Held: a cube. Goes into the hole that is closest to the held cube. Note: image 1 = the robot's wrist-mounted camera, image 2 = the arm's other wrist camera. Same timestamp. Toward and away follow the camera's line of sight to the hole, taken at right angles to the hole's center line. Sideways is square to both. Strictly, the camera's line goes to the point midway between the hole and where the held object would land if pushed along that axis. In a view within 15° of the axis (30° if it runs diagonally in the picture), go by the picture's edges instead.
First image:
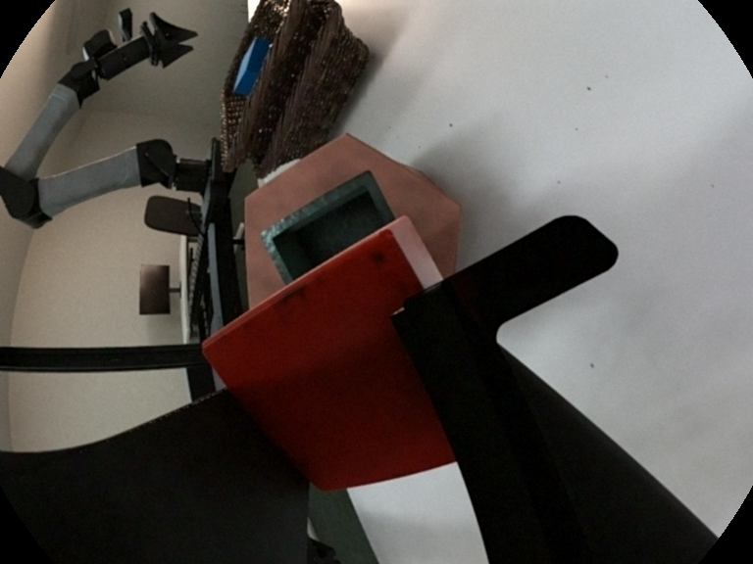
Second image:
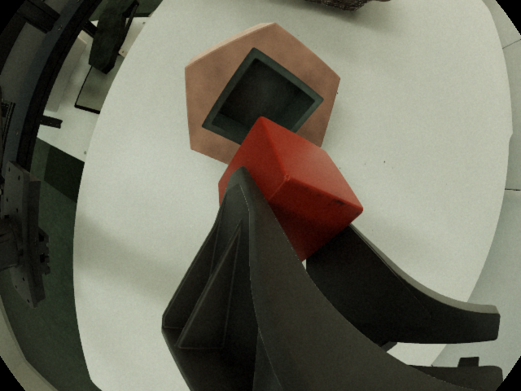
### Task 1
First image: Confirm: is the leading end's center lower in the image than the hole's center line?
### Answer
yes

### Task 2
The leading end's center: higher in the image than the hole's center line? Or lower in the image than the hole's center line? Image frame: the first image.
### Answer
lower

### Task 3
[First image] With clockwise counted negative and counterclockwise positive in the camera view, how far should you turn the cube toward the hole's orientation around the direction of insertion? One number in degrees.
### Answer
-4°

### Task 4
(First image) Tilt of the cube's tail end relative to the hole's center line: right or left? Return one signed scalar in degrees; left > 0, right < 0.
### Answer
0

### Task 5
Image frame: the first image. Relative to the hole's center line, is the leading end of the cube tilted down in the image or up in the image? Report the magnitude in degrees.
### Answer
0°

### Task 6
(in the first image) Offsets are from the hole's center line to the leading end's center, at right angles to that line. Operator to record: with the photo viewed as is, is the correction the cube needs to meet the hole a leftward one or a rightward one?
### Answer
Leftward

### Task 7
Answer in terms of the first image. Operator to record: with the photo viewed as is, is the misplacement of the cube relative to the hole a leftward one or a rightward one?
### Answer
Rightward

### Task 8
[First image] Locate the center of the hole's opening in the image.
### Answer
(341, 263)

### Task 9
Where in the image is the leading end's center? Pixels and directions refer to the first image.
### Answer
(379, 314)

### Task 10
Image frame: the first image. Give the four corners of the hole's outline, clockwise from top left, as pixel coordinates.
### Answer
(271, 238), (364, 184), (418, 290), (322, 332)

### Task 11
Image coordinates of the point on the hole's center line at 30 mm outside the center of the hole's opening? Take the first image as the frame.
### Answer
(318, 280)

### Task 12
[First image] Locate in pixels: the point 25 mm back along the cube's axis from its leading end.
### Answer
(366, 348)

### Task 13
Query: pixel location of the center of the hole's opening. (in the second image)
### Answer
(264, 110)

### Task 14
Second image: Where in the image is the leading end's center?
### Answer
(272, 165)

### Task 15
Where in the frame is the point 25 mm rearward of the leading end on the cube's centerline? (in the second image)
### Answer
(282, 194)

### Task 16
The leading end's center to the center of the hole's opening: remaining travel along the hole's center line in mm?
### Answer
29.0 mm

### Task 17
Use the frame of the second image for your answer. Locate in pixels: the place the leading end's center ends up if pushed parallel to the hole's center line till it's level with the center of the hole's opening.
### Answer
(263, 141)

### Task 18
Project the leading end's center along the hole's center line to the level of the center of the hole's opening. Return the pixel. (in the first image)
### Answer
(389, 290)

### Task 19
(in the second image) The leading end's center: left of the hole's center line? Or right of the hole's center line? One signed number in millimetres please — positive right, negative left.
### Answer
-9.5

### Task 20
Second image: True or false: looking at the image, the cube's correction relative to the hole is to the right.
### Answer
True
